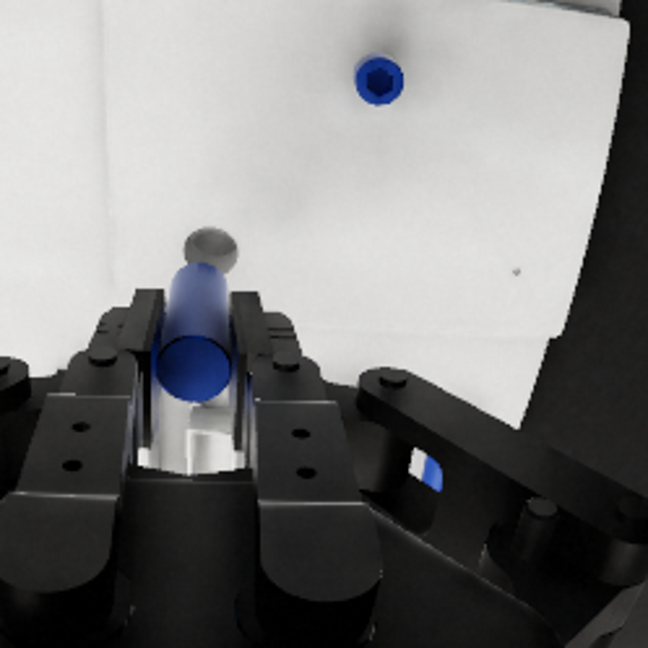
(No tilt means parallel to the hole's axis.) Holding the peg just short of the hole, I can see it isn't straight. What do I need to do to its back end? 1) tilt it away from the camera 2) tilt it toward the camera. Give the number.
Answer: 1

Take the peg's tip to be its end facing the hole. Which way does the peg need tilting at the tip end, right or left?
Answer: Right
